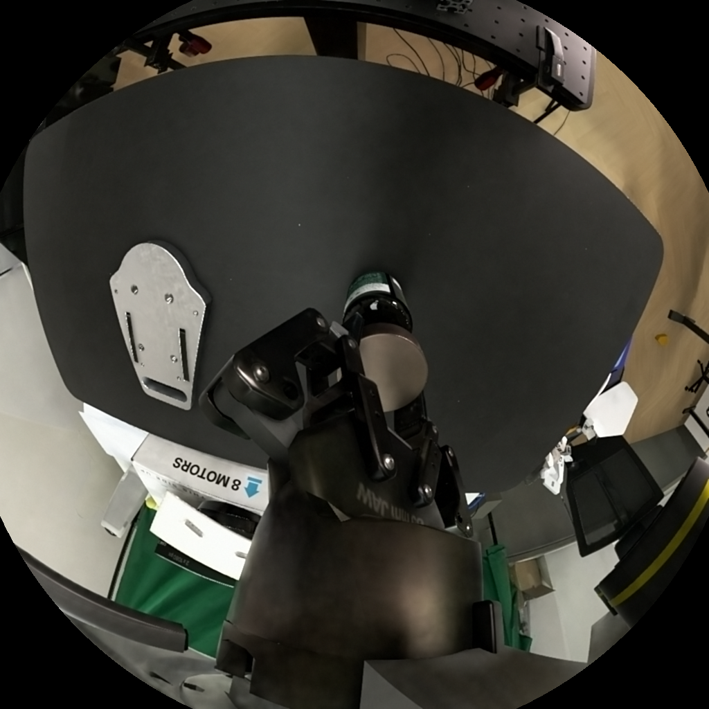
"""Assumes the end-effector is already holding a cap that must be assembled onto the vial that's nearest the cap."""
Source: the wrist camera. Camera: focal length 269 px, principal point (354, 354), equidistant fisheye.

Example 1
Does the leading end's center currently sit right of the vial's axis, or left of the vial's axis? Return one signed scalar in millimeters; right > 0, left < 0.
0.0
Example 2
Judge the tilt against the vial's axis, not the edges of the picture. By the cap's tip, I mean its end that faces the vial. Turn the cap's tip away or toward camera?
toward
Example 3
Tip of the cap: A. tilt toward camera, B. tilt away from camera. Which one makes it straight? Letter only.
A
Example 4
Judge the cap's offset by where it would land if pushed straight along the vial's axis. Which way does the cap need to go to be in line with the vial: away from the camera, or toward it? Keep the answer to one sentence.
It needs to go away from the camera.
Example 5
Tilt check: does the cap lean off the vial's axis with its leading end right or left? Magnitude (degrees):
1° left
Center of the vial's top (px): (379, 343)
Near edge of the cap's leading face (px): (377, 322)
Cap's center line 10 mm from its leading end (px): (381, 369)
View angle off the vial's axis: 30°
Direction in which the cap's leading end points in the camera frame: [0.03, -0.45, 0.89]
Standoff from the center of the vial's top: 43.7 mm
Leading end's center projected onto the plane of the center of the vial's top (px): (377, 331)
